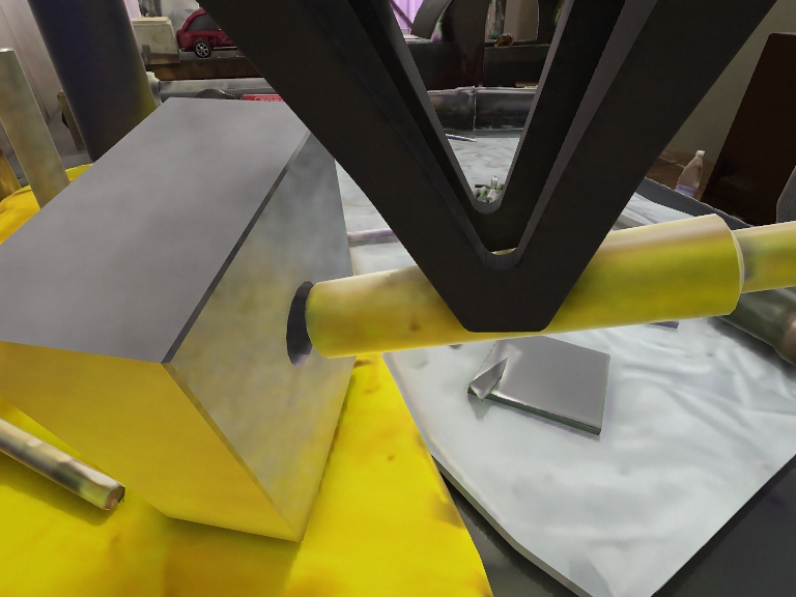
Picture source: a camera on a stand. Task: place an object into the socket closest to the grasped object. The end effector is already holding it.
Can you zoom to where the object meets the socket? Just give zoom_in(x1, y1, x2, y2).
zoom_in(260, 220, 460, 420)
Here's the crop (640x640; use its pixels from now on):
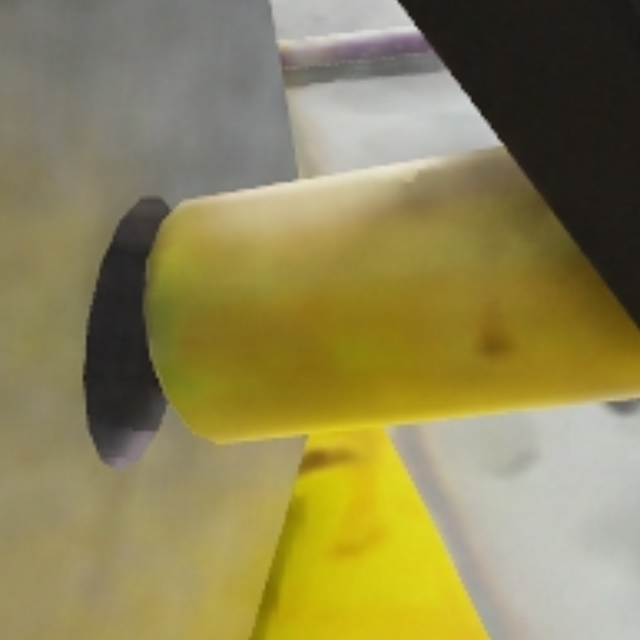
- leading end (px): (204,321)
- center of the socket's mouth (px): (139,332)
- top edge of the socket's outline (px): (158,195)
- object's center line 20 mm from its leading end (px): (469,283)
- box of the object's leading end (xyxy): [137, 201, 261, 444]
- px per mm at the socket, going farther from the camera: 5.0
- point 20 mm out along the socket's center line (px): (419,365)
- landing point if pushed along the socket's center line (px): (150,314)
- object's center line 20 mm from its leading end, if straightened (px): (482,353)

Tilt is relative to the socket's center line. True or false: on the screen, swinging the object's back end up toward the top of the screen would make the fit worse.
True

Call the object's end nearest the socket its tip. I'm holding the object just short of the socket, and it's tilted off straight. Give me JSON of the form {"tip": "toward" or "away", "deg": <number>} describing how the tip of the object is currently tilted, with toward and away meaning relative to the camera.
{"tip": "away", "deg": 12.1}

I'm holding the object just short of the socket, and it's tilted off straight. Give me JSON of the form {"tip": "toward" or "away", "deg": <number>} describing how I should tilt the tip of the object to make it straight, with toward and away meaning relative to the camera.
{"tip": "toward", "deg": 12.1}

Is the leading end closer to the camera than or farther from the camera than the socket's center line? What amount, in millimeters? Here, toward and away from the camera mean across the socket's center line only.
farther, 1.7 mm
